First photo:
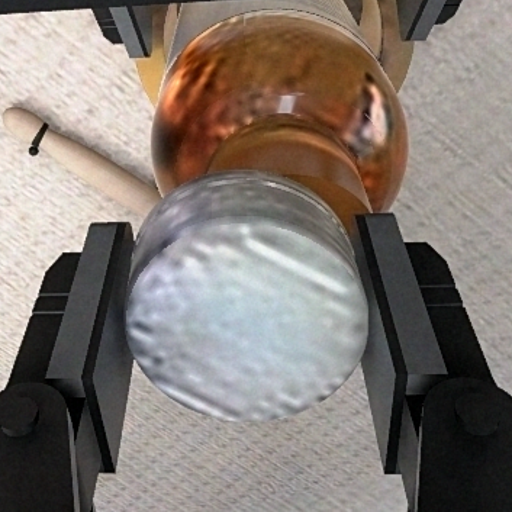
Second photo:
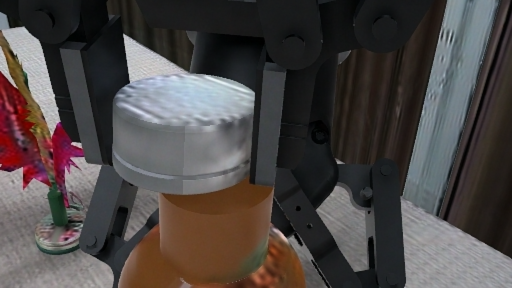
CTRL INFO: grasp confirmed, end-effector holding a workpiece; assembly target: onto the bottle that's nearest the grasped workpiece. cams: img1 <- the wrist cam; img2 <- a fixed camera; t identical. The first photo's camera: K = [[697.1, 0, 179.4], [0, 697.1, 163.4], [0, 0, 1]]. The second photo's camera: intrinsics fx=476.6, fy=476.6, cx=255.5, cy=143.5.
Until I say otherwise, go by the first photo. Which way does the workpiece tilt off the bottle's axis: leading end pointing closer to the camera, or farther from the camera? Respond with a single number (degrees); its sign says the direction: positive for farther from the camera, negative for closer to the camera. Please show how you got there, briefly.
If it were straight, the workpiece would be seen about 36° from end-on
It's seen about 32° from end-on
Its back end leans 36 - 32 = 4° closer to the camera, so its leading end points farther from the camera
Answer: 4
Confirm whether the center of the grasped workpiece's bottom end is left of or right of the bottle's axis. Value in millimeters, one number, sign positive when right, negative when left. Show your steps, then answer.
Leading end at (241, 269), bottle at (289, 252)
Gap along the axis ≈ 5.8 mm
Pushed straight on, it lands at (242, 251)
Its miss has a component of 47.8 px left
Scale that way ≈ 5.25 px/mm
Offset = 47.8 / 5.25 = 9.1 mm
Answer: -9.1
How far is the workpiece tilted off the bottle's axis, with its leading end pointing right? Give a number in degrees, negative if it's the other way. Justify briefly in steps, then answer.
Leading end at (241, 269)
10 mm back along its center line: (241, 300)
If it were straight, that would be at (240, 303)
The difference has a component of 1.1 px right
At about 5.82 px/mm, that's 1.1 / 5.82 = 0.2 mm
Its back end leans asin(0.2 / 10) = 1° that way, so its leading end points left
Answer: -1
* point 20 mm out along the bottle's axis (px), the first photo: (295, 321)
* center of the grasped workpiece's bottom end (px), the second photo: (186, 156)
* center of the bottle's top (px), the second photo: (216, 177)
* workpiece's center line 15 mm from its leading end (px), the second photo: (186, 109)
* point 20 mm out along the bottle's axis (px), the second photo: (216, 117)
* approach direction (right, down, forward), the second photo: [-0.04, 0.86, 0.51]
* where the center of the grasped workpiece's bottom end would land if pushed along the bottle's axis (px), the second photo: (186, 173)
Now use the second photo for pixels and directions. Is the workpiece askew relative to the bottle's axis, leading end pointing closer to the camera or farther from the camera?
closer
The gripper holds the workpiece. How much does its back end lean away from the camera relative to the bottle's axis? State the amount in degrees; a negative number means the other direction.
4
